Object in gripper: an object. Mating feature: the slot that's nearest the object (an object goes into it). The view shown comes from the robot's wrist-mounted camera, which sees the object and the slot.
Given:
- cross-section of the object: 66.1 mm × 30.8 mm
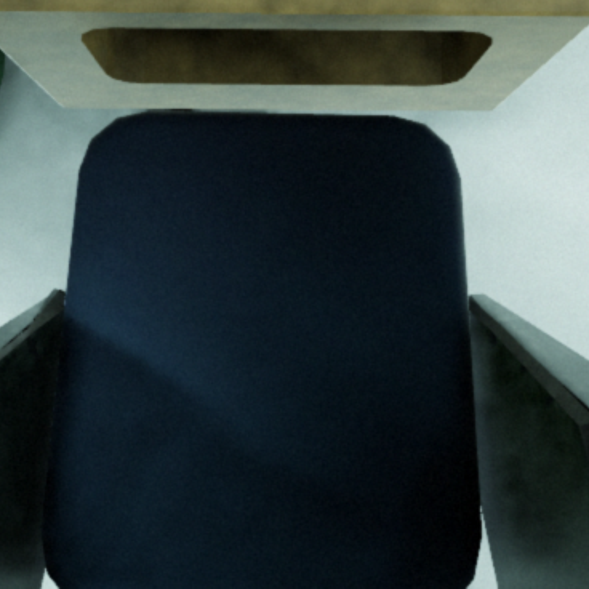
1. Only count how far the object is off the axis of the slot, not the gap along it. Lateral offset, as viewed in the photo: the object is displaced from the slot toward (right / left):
Left
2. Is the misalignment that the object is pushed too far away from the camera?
Yes
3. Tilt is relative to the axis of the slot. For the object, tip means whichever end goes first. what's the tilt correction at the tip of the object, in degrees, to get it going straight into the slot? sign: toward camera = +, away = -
+11°
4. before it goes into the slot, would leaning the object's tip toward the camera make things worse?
no
